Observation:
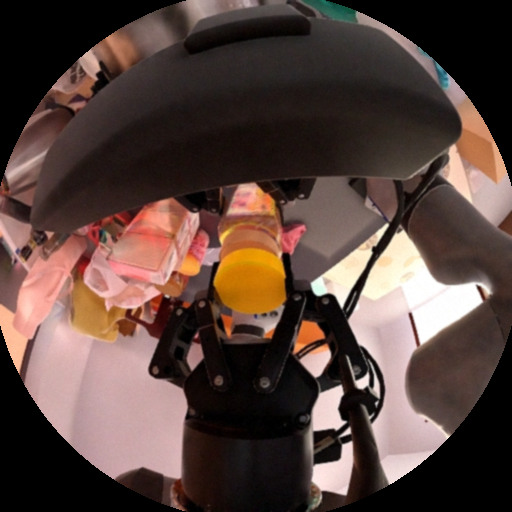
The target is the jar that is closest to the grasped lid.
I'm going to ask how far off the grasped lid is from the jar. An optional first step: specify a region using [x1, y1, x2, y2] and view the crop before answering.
[170, 200, 310, 340]
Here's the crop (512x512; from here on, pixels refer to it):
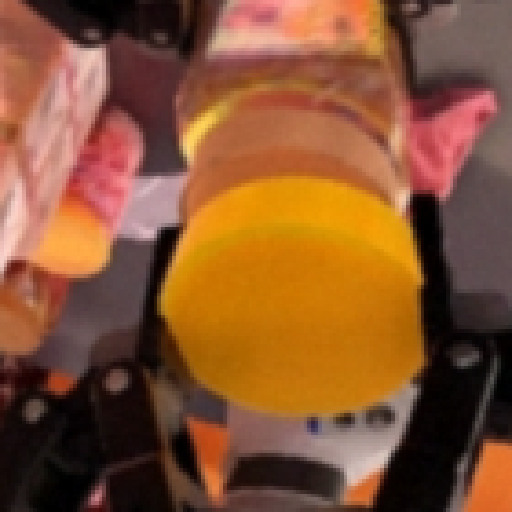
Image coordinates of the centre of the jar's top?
(287, 227)
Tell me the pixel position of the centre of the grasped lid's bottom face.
(301, 285)
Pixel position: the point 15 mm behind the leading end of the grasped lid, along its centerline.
(295, 333)
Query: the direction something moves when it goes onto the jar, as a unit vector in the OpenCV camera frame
[0.07, -0.74, 0.66]
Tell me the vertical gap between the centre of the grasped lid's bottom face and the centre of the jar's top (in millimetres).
17.4 mm
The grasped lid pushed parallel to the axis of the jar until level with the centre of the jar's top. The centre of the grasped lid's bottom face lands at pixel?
(307, 227)
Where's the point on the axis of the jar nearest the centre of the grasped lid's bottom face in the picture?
(279, 285)
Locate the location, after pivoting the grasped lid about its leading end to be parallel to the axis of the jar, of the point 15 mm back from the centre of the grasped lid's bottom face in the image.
(295, 342)
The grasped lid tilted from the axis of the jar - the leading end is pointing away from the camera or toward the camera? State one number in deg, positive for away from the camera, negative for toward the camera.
13
